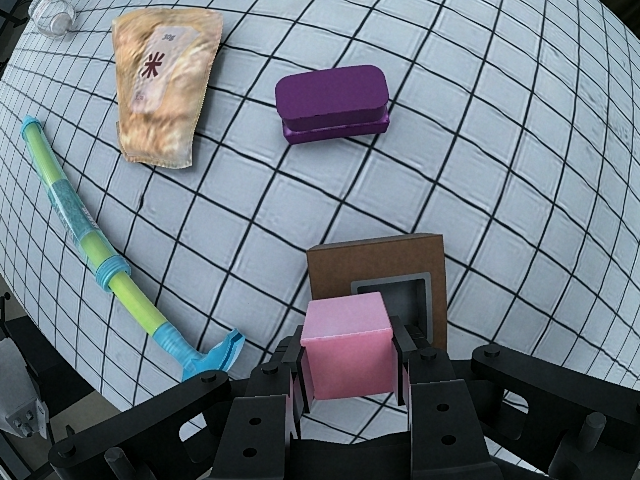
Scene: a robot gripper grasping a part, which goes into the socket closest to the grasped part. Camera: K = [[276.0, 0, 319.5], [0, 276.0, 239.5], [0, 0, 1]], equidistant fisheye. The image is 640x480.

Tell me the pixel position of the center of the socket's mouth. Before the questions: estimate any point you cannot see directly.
[393, 314]

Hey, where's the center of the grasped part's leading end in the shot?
[348, 325]

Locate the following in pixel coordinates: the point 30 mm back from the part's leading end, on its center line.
[350, 365]

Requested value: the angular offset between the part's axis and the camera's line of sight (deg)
31.6°

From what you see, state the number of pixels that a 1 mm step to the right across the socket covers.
2.0

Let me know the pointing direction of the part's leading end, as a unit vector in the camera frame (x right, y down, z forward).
[0.06, -0.24, 0.97]

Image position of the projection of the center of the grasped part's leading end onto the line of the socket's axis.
[395, 318]

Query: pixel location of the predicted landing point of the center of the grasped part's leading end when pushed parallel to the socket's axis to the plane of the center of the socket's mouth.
[348, 321]

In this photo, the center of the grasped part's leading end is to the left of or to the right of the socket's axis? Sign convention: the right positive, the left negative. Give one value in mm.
-22.5

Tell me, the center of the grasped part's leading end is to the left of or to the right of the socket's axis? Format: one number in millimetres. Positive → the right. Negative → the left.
-22.5

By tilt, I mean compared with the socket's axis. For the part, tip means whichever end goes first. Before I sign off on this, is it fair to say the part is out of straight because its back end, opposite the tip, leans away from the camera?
Yes

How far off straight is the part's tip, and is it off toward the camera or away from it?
11.1°, toward the camera

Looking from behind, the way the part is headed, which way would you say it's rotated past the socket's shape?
Counterclockwise.

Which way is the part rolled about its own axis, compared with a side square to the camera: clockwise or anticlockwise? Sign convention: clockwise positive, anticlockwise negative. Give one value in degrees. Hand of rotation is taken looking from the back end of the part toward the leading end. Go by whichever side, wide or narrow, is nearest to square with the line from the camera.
-4.3

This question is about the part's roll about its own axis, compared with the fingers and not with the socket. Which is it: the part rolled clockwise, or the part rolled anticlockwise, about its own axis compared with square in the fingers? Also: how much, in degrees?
anticlockwise, 2.1°
